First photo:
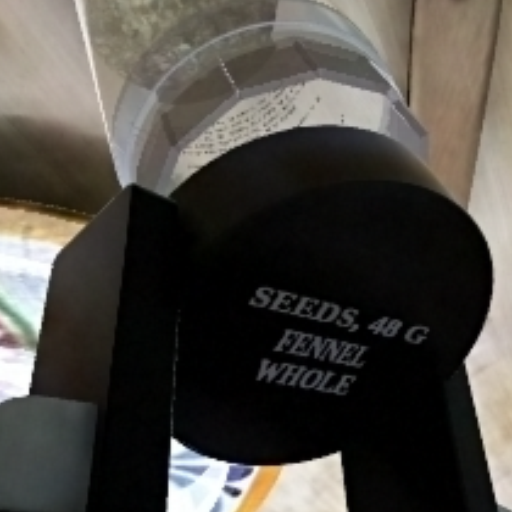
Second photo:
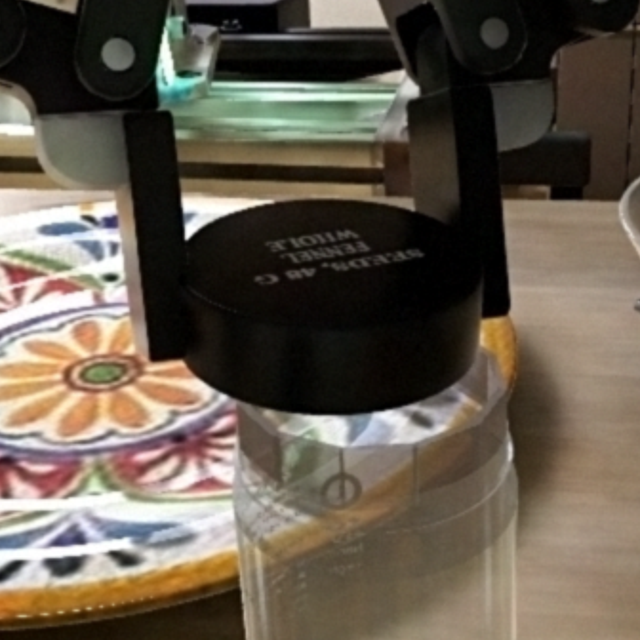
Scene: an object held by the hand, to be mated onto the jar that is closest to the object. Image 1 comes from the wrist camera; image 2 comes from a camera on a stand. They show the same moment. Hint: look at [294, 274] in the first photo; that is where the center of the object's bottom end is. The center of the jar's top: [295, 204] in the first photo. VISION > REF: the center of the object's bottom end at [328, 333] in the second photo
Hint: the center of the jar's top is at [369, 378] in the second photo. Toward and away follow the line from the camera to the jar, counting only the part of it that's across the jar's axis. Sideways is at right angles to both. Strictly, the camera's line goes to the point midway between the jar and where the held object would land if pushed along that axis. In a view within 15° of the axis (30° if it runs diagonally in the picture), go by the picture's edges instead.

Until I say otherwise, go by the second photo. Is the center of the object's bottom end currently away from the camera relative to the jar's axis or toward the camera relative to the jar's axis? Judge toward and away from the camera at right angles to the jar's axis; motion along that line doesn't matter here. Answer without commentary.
away
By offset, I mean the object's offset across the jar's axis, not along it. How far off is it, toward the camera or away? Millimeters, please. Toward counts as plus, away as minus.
-6.4 mm
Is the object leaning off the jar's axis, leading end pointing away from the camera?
yes
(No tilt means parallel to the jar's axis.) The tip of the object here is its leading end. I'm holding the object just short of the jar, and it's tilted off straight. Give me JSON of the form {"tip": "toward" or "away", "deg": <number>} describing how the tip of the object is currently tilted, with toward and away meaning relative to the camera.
{"tip": "away", "deg": 2}
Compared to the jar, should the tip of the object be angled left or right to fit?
Right.
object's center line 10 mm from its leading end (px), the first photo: [319, 323]
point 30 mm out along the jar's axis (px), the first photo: [389, 373]
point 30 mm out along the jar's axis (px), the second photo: [362, 193]
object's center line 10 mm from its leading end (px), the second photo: [328, 276]
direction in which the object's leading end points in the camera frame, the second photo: [-0.01, 0.91, 0.42]
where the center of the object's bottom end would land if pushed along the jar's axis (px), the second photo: [329, 360]
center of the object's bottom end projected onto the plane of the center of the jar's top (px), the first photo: [283, 253]
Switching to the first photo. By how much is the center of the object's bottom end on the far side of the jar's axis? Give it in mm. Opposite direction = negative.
7.5
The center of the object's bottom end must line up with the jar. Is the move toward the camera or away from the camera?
toward
